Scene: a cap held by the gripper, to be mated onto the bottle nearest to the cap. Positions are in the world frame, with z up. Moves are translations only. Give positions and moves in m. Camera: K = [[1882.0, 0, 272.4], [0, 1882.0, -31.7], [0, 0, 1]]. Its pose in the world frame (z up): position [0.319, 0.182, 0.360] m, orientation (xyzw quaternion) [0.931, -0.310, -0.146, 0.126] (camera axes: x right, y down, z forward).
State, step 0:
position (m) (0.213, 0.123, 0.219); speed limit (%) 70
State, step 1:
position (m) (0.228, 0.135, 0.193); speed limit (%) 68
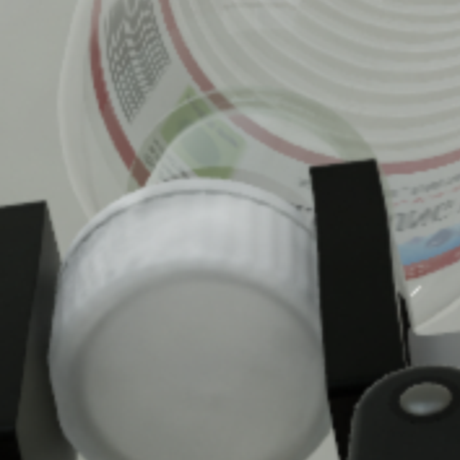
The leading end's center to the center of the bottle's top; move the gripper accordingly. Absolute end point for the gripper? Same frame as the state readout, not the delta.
(0.230, 0.134, 0.175)
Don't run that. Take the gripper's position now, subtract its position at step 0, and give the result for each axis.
(0.015, 0.012, -0.026)
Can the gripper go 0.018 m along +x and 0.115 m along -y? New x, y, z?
(0.246, 0.020, 0.193)
